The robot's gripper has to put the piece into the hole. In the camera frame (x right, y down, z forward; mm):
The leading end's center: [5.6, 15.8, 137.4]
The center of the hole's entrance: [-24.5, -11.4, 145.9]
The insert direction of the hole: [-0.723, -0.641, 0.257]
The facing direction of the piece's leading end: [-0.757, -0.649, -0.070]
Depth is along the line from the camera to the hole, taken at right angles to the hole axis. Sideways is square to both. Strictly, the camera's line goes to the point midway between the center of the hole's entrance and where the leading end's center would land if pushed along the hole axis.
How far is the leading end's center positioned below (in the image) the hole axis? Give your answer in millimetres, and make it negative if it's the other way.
0
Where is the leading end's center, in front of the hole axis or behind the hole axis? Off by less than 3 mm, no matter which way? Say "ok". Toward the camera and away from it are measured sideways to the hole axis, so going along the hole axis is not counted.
ok
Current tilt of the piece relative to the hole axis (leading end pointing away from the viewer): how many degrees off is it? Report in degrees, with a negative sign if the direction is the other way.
-19
